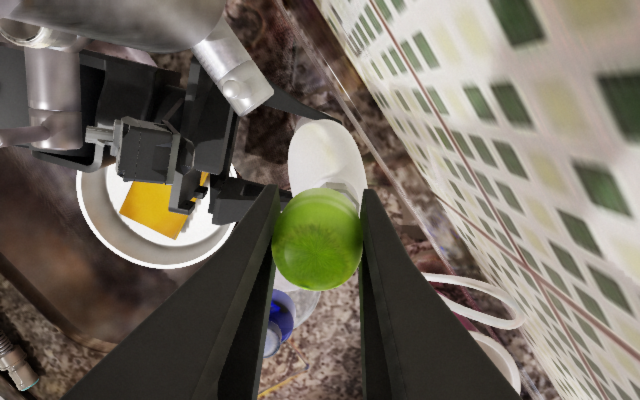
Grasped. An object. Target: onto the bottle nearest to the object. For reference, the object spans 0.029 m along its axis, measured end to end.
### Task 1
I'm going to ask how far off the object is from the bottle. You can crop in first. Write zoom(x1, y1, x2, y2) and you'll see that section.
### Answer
zoom(240, 120, 410, 290)
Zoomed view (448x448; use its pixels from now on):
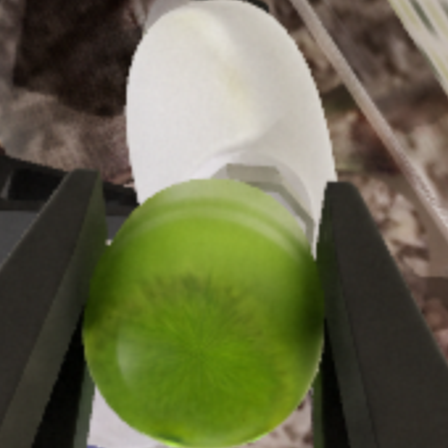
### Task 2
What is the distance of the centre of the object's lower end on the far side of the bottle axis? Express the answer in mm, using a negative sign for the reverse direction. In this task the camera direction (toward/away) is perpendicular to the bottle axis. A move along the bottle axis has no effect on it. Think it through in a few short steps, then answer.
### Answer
Leading end at (211, 280), bottle at (250, 243)
Gap along the axis ≈ 30.4 mm
Pushed straight on, it lands at (208, 217)
Its miss has a component of 30.2 px to the near side
Scale that way ≈ 6.19 px/mm
Offset = 30.2 / 6.19 = 4.9 mm
Final answer: -4.9
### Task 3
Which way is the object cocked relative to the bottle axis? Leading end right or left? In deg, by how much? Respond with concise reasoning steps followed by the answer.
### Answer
Leading end at (211, 280)
20 mm back along its center line: (203, 327)
If it were straight, that would be at (213, 341)
The difference has a component of 8.3 px left
At about 9.43 px/mm, that's 8.3 / 9.43 = 0.9 mm
Its tail end leans asin(0.9 / 20) = 3° that way, so its leading end points right
Final answer: right, 3°
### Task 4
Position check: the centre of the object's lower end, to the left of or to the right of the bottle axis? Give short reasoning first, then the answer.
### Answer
Leading end at (211, 280), bottle at (250, 243)
Gap along the axis ≈ 30.4 mm
Pushed straight on, it lands at (208, 217)
Its miss has a component of 38.2 px left
Scale that way ≈ 6.43 px/mm
Offset = 38.2 / 6.43 = 5.9 mm
Final answer: left
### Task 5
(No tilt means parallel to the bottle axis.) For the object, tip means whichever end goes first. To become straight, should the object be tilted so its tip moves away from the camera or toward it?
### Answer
It should be tilted so its tip moves toward the camera.
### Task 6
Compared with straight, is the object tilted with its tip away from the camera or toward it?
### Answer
It's tilted with its tip away from the camera.
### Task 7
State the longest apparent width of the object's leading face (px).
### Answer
209 px
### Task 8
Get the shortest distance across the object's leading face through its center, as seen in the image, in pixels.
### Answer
202 px
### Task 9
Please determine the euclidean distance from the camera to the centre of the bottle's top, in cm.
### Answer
15.6 cm
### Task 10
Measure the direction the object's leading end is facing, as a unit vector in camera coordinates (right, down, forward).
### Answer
[0.04, -0.18, 0.98]
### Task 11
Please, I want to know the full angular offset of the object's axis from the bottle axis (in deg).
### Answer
5°
